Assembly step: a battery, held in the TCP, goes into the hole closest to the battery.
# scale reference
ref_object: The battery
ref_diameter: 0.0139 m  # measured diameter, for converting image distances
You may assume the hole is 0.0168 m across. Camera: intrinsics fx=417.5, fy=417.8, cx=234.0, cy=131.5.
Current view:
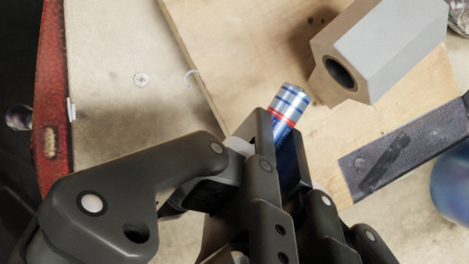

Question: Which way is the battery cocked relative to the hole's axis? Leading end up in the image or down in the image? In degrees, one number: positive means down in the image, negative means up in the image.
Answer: -15

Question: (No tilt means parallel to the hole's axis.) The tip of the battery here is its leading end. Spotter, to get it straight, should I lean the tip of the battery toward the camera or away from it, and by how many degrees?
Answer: Away from the camera, 8°

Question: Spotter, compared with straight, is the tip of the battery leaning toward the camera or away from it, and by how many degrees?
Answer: Toward the camera, 8°

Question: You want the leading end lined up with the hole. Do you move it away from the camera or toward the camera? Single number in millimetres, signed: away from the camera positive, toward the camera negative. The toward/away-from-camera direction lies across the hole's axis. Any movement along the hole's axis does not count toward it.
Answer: 3.1

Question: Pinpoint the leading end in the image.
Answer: (299, 87)

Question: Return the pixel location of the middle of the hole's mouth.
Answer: (339, 73)

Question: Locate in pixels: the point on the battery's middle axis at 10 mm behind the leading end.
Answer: (286, 107)

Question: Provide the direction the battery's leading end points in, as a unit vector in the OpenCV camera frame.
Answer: [0.53, -0.84, -0.05]

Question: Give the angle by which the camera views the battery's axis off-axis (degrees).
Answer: 83

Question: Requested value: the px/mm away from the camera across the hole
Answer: 0.8

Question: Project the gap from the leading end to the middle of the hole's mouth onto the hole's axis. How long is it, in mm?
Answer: 17.7 mm

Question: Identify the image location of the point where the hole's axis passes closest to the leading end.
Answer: (309, 101)

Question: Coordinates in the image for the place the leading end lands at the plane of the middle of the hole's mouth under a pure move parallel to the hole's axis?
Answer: (330, 59)
